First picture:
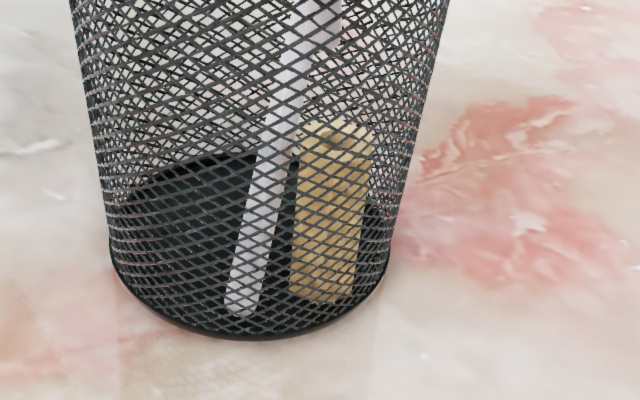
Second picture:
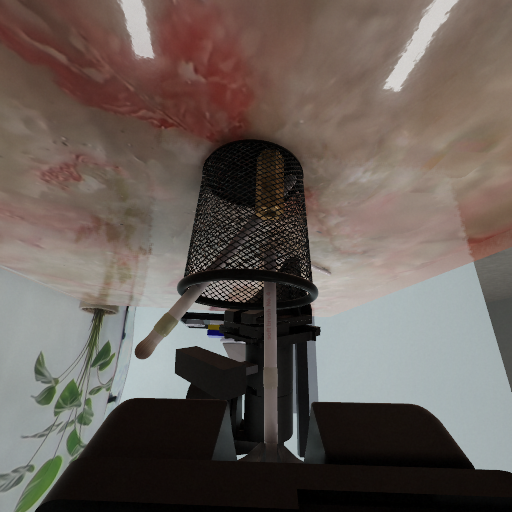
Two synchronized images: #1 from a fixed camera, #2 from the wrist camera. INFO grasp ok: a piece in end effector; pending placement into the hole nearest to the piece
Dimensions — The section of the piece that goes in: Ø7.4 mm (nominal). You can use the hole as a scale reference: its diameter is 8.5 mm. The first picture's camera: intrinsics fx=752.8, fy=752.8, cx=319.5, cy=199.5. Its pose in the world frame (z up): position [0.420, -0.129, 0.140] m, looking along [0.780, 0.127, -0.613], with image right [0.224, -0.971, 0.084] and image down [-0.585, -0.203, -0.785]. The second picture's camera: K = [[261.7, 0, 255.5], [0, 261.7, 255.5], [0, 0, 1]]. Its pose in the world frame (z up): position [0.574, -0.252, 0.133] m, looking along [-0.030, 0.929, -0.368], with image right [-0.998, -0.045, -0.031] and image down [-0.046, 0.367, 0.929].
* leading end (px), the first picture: [324, 49]
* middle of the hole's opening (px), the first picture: [337, 140]
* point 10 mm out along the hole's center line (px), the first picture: [341, 102]
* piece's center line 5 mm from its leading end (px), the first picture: [323, 27]
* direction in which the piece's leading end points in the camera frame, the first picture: [0.01, 0.78, 0.62]
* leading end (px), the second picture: [269, 248]
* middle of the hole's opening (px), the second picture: [269, 213]
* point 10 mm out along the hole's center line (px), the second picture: [269, 227]
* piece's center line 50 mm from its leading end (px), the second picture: [270, 332]
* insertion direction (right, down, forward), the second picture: [0.03, -0.93, 0.37]
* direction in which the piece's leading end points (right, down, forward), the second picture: [0.01, -0.96, 0.28]
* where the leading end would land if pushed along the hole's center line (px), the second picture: [270, 217]
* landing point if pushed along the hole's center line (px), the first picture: [315, 138]
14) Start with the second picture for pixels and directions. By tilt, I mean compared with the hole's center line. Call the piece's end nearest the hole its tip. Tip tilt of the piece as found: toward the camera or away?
As found, the tip is tilted 6° toward the camera.
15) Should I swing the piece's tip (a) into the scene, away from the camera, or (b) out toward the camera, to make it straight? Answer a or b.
a
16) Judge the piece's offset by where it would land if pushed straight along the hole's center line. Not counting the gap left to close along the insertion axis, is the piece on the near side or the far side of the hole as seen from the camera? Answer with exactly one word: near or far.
far
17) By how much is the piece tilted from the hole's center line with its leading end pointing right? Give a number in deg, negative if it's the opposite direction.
-1
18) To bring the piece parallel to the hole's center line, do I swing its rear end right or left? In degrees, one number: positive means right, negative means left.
-1
